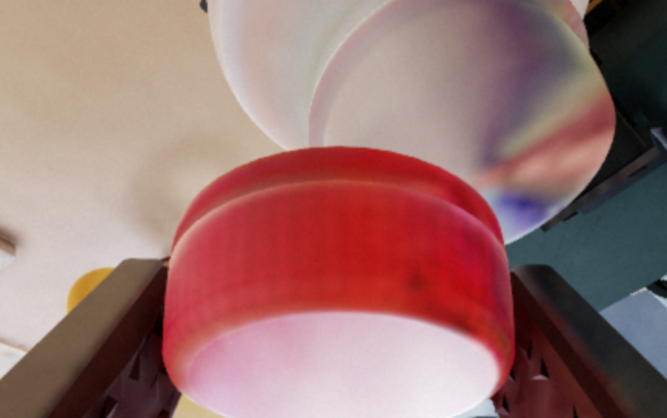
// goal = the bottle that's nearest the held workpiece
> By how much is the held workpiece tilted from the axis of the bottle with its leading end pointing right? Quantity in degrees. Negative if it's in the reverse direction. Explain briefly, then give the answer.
Leading end at (339, 263)
10 mm back along its center line: (339, 331)
If it were straight, that would be at (356, 330)
The difference has a component of 15.9 px left
At about 8.19 px/mm, that's 15.9 / 8.19 = 1.9 mm
Its back end leans asin(1.9 / 10) = 11° that way, so its leading end points right
So: 11
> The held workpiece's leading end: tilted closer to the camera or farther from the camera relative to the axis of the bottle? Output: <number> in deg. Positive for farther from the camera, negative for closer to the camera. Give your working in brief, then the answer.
Leading end at (339, 263)
10 mm back along its center line: (339, 331)
If it were straight, that would be at (356, 330)
The difference has a component of 2.6 px closer to the camera
At about 4.03 px/mm, that's 2.6 / 4.03 = 0.6 mm
Its back end leans asin(0.6 / 10) = 3° that way, so its leading end points farther from the camera
So: 3
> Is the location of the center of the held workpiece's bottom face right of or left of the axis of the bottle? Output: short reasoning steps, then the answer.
Leading end at (339, 263), bottle at (476, 182)
Gap along the axis ≈ 5.0 mm
Pushed straight on, it lands at (331, 233)
Its miss has a component of 154.0 px left
Scale that way ≈ 7.68 px/mm
Offset = 154.0 / 7.68 = 20.1 mm
So: left
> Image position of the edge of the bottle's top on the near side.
(460, 72)
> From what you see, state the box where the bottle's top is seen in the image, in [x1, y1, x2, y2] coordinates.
[340, 56, 616, 264]
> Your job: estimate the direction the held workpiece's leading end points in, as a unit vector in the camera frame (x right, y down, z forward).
[-0.01, -0.85, 0.52]
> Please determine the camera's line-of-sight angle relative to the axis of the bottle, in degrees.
53 degrees
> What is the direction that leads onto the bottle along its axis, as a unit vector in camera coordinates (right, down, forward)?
[-0.21, -0.84, 0.50]
